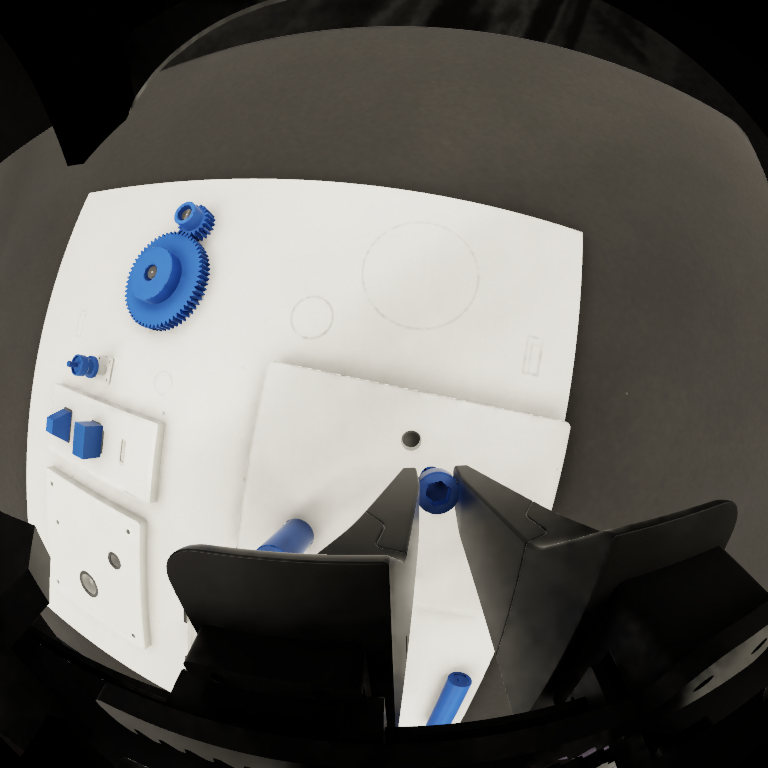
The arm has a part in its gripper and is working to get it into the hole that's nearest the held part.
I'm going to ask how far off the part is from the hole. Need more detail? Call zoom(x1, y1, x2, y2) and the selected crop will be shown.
zoom(380, 410, 490, 520)
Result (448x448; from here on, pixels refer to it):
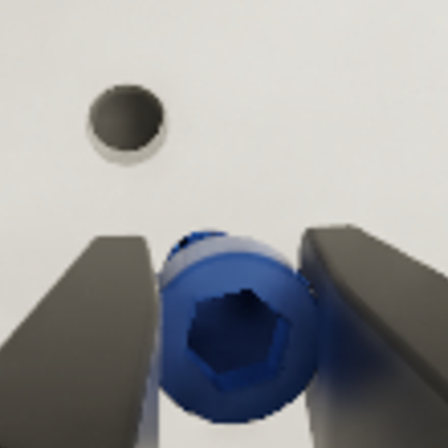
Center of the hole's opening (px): (127, 124)
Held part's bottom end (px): (206, 273)
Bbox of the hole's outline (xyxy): [86, 85, 167, 164]
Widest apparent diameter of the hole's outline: 81 px
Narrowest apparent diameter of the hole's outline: 79 px
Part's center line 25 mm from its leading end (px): (231, 328)
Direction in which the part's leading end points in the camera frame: [0.06, 0.09, 0.99]

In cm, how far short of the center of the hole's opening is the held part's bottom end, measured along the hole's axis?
Can't tell exactly from nearly end-on: roughly 3.00 to 4.70 cm. A side view would settle it.
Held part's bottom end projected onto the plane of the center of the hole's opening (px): (188, 218)

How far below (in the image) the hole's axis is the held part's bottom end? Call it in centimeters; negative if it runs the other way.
1.06

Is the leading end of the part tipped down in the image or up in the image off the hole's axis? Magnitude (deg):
Down, 1°

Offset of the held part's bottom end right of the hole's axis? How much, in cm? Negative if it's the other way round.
0.70

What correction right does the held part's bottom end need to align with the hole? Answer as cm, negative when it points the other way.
-0.70
